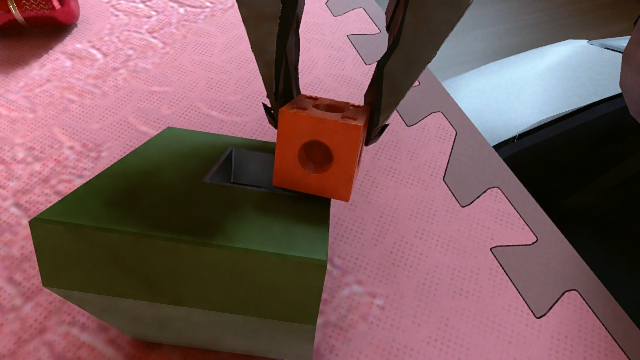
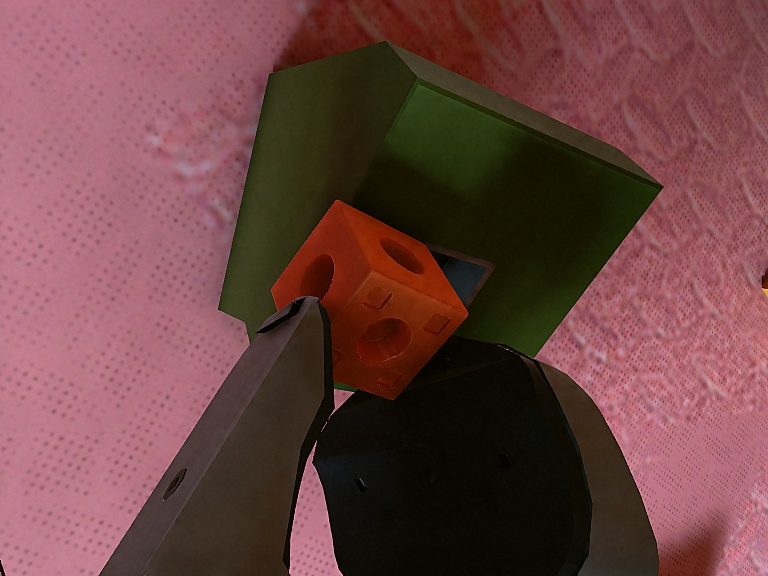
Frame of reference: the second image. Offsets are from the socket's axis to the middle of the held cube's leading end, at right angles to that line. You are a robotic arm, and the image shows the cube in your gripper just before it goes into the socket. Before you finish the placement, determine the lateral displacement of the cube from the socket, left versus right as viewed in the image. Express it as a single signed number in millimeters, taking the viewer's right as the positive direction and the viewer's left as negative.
-6 mm
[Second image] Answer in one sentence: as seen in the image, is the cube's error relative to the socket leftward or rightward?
Its error is leftward.
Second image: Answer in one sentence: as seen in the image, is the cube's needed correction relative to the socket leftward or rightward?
Its needed correction is rightward.
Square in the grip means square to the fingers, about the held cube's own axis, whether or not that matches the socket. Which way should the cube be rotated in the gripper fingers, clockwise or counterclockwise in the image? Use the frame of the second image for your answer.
Counterclockwise
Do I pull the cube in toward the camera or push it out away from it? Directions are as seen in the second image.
Push it out away from the camera, 16 mm.
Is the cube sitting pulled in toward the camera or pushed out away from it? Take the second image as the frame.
Pulled in toward the camera, 16 mm.
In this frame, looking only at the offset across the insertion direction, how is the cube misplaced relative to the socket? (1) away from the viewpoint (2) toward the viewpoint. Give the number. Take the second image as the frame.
2
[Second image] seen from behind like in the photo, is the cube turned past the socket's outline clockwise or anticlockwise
clockwise
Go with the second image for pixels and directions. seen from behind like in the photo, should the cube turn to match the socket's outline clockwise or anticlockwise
anticlockwise
